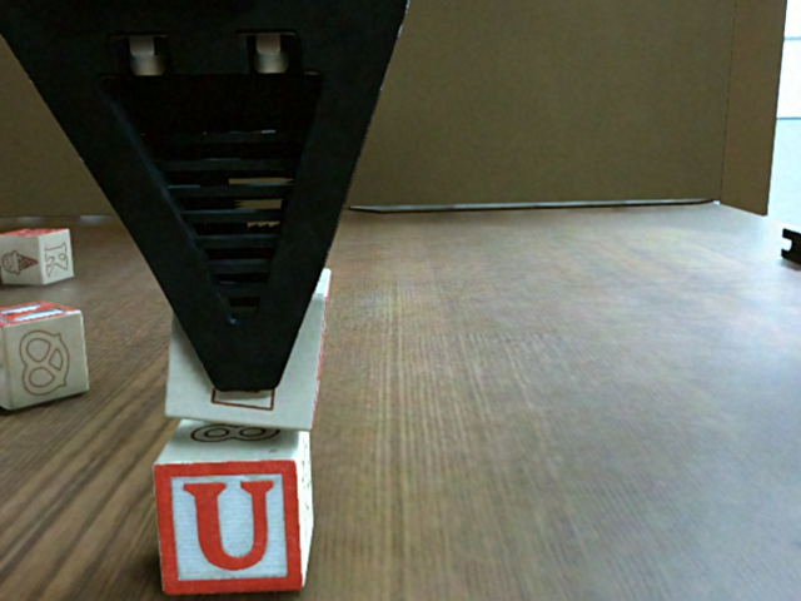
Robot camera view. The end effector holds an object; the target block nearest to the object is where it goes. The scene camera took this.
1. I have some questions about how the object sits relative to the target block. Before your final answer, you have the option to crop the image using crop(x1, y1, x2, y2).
crop(80, 250, 410, 580)
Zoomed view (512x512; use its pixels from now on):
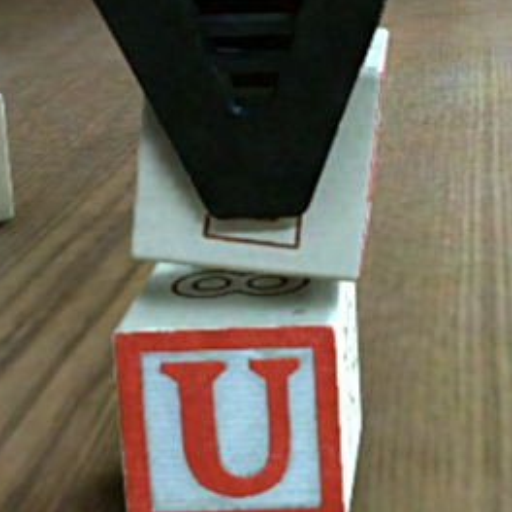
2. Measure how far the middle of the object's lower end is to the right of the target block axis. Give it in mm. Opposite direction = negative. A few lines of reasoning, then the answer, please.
Bottom at (257, 238), target block at (240, 287)
Gap along the axis ≈ 7.2 mm
Pushed straight on, it lands at (260, 287)
Its miss has a component of 20.1 px to the right
Scale that way ≈ 7.13 px/mm
Offset = 20.1 / 7.13 = 2.8 mm
So: +2.8
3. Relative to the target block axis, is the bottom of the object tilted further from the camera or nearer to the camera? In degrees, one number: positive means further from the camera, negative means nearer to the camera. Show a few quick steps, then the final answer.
If it were straight, the object would be seen about 72° from end-on
It's seen about 71° from end-on
Its top leans 72 - 71 = 1° nearer to the camera, so its bottom points further from the camera
So: +1
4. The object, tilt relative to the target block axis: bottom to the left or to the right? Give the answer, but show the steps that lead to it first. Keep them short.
Bottom at (257, 238)
20 mm back along its center line: (270, 101)
If it were straight, that would be at (249, 100)
The difference has a component of 21.6 px to the right
At about 7.32 px/mm, that's 21.6 / 7.32 = 3.0 mm
Its top leans asin(3.0 / 20) = 9° that way, so its bottom points to the left
So: left
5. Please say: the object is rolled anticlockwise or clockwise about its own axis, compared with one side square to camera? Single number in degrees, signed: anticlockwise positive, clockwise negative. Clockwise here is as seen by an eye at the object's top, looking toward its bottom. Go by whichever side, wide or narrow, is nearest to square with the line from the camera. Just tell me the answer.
-5
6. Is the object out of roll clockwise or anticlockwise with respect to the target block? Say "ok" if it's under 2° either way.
ok
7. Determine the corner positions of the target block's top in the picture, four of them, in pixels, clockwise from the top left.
(156, 255), (352, 249), (337, 323), (109, 330)
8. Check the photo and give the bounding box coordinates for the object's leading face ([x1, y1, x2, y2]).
[128, 196, 368, 287]
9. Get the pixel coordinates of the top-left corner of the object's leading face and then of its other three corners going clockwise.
(168, 196), (368, 217), (358, 287), (128, 263)
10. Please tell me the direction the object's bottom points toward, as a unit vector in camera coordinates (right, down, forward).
[-0.13, 0.97, 0.21]
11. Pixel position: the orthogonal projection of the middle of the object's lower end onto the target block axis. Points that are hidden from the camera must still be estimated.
(237, 238)
